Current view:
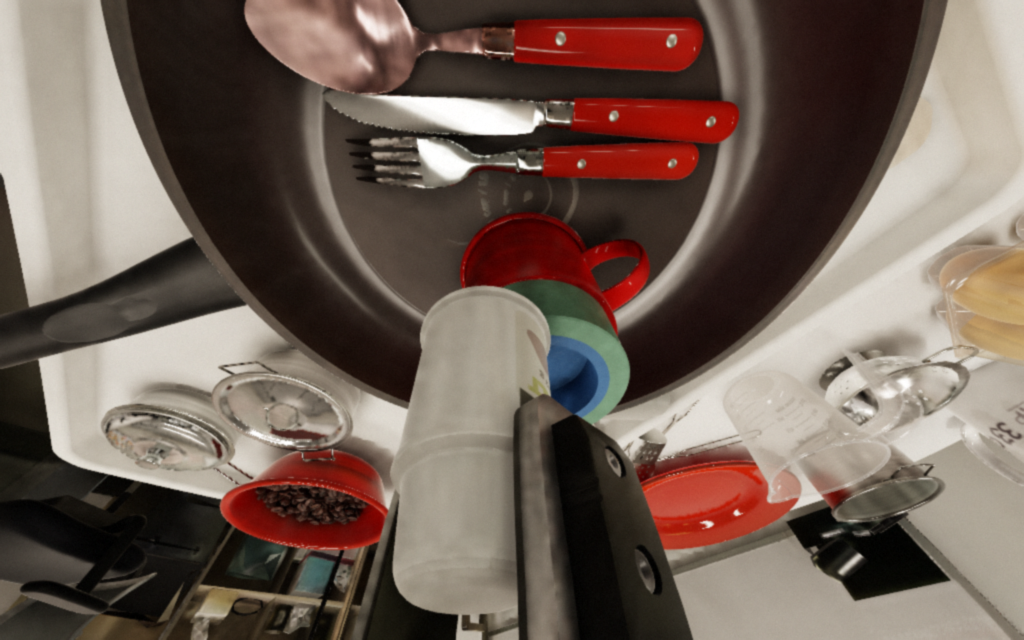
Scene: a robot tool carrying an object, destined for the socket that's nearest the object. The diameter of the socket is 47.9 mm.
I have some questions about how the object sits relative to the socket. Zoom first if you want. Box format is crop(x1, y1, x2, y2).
crop(180, 0, 750, 570)
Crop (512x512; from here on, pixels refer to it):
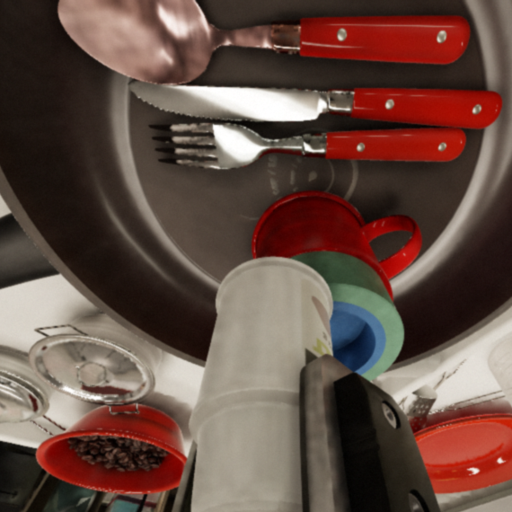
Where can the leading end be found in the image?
(275, 306)
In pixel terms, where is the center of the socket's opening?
(324, 348)
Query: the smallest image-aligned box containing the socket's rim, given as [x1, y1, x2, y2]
[273, 309, 375, 380]
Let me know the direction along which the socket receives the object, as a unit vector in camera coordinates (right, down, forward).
[-0.03, -0.58, 0.82]
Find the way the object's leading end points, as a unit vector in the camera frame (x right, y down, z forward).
[-0.03, -0.58, 0.81]
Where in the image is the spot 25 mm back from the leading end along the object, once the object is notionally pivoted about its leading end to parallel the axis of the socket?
(272, 353)
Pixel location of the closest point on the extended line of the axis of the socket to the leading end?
(324, 350)
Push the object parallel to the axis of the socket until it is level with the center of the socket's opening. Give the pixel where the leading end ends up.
(275, 304)
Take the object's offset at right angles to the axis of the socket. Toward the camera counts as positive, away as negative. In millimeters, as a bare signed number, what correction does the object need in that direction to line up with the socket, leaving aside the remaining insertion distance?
-28
